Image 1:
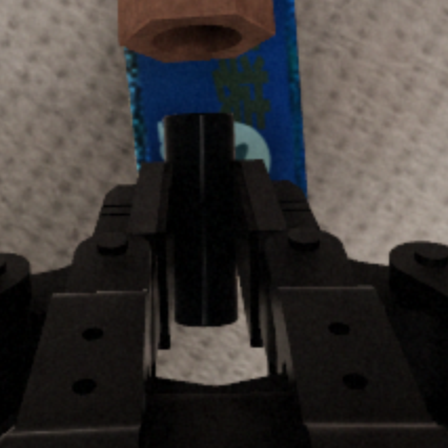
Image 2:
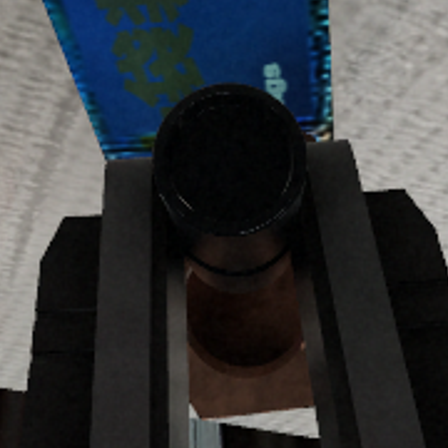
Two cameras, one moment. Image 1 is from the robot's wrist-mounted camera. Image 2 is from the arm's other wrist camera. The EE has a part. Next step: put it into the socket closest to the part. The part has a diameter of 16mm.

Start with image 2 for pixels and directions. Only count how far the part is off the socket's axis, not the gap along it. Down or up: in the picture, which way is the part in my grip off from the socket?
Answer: up

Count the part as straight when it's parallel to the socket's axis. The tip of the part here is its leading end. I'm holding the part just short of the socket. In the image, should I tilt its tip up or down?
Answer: Up
